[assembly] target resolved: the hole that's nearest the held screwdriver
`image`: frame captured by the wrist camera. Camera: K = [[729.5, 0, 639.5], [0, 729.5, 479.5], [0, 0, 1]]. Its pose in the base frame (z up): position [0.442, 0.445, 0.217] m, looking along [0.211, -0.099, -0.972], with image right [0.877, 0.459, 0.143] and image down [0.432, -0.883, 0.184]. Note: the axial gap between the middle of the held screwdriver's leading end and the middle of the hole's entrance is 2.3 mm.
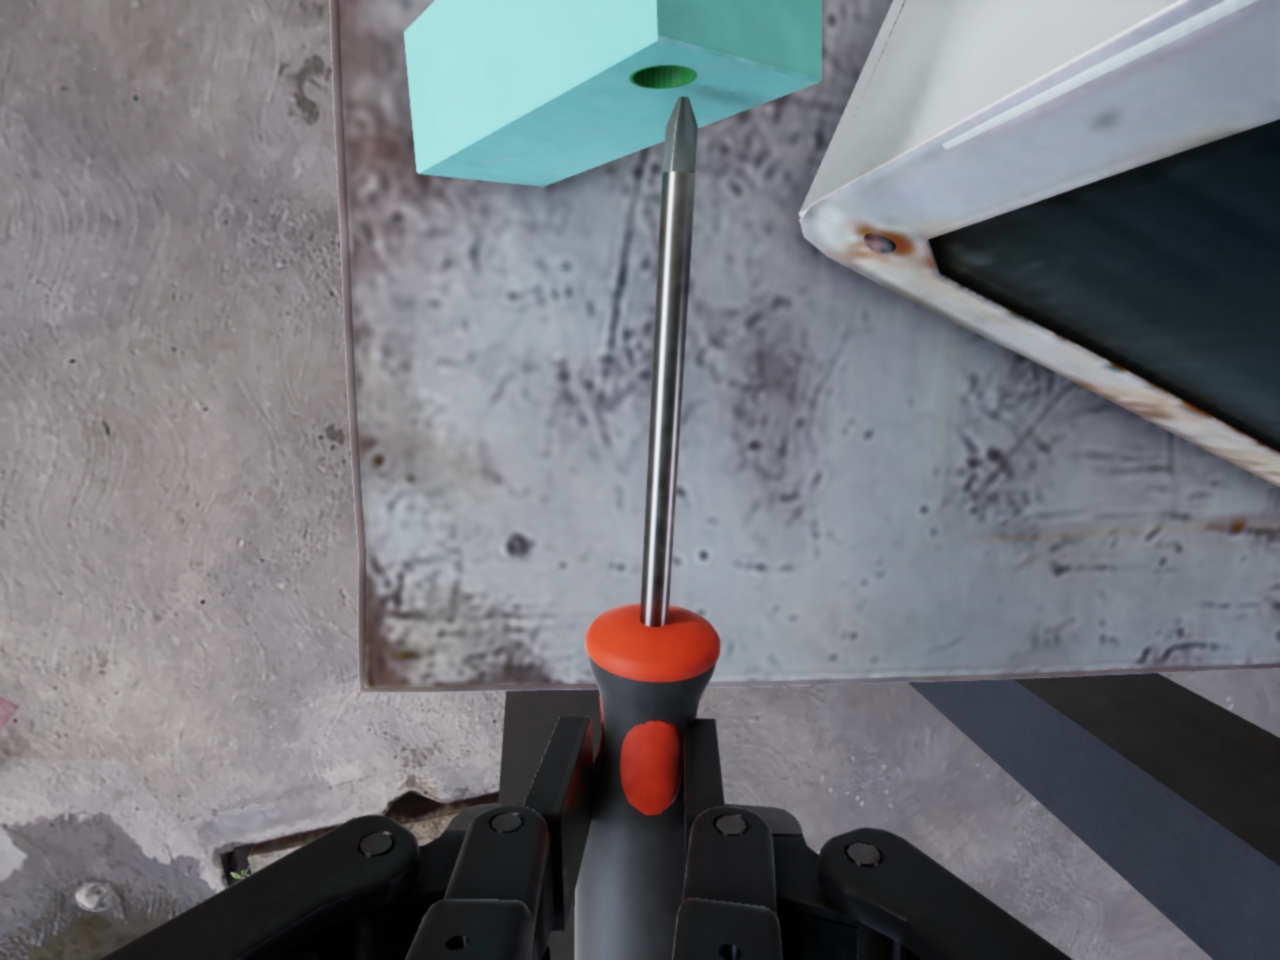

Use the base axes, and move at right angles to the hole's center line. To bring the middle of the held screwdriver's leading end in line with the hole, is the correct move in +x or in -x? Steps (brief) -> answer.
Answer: Move right ≈ -3.3 mm, along [0.85, 0.49, 0.20]
Move away from the camera ≈ -3.1 mm, along [0.17, 0.10, -0.98]
x: -3.3 × 0.85 + -3.1 × 0.17 = -3.3 mm
=> -x
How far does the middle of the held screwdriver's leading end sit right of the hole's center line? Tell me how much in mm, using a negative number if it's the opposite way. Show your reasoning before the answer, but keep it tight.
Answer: Leading end at [683, 97], hole at [663, 77]
Gap along the axis ≈ 2.3 mm
Pushed straight in, it lands at [683, 82]
Its miss has a component of 19.8 px right
Scale that way ≈ 6.05 px/mm
Offset = 19.8 / 6.05 = 3.3 mm
=> 3.3
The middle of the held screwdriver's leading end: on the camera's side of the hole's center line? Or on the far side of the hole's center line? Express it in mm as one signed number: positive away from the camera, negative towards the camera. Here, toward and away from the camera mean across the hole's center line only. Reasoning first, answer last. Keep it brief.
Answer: Leading end at [683, 97], hole at [663, 77]
Gap along the axis ≈ 2.3 mm
Pushed straight in, it lands at [683, 82]
Its miss has a component of 6.4 px away from the camera
Scale that way ≈ 2.08 px/mm
Offset = 6.4 / 2.08 = 3.1 mm
=> 3.1
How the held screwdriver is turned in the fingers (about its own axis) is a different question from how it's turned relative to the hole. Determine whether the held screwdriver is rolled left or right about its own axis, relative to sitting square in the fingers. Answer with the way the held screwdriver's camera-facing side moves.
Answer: right
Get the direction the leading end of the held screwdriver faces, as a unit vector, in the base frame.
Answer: [-0.43, 0.90, 0.09]
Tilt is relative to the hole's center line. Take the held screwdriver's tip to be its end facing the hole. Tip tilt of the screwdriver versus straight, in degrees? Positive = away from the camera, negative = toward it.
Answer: -4°
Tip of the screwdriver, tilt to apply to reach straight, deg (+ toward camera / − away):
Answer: -4°
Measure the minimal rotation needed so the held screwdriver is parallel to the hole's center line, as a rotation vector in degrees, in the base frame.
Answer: [-5, -3, 4]
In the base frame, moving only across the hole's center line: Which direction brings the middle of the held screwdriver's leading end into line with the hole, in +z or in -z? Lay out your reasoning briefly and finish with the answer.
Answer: Move right ≈ -3.3 mm, along [0.85, 0.49, 0.20]
Move away from the camera ≈ -3.1 mm, along [0.17, 0.10, -0.98]
z: -3.3 × 0.2 + -3.1 × -0.98 = 2.4 mm
=> +z
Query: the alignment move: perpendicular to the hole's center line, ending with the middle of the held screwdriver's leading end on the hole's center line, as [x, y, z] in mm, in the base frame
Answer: [-3.3, -1.9, 2.4]
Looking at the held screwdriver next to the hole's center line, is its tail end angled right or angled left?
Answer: left
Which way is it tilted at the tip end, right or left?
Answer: right
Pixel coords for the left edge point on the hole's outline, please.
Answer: [632, 79]
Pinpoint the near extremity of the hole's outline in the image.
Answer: [662, 66]
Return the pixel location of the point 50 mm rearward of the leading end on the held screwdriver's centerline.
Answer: [666, 392]
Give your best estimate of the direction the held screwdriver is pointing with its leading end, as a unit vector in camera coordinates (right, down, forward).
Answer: [0.05, -0.96, -0.27]
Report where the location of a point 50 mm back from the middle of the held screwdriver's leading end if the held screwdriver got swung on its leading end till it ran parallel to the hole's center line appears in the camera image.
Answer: [691, 395]
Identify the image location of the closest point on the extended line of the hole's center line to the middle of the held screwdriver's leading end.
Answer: [663, 92]
